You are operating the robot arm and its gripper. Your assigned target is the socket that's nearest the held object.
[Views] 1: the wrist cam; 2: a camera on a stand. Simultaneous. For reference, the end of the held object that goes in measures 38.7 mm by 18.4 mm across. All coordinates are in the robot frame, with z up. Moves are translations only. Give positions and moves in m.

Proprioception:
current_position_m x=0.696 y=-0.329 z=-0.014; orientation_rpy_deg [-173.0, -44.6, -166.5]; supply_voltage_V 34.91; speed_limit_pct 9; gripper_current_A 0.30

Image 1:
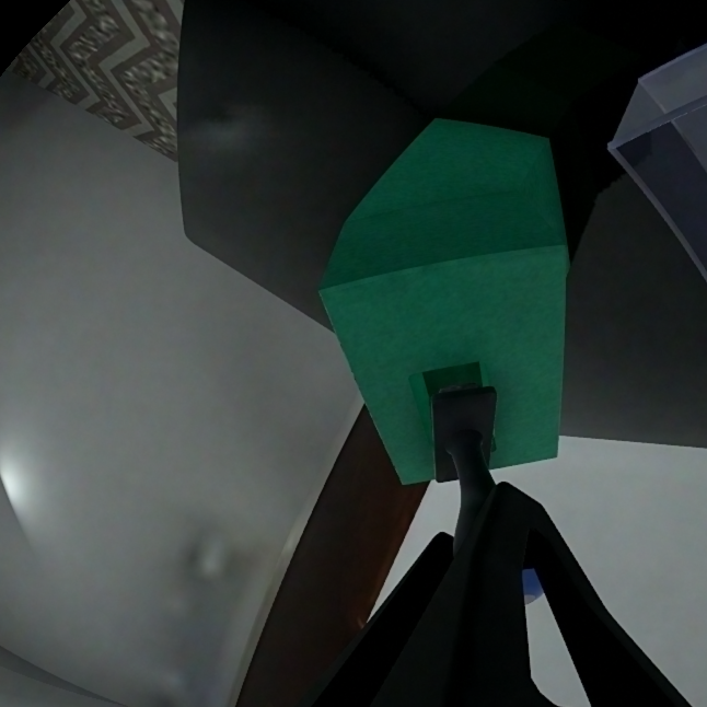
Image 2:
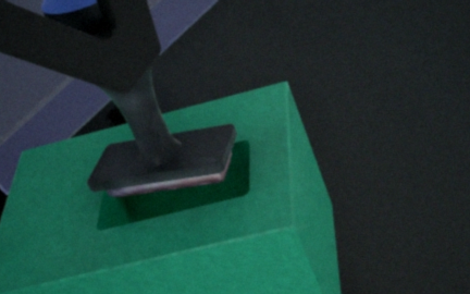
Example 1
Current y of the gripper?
-0.329 m

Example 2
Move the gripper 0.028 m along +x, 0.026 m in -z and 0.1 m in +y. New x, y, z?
x=0.724 y=-0.229 z=-0.040

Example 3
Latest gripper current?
0.30 A
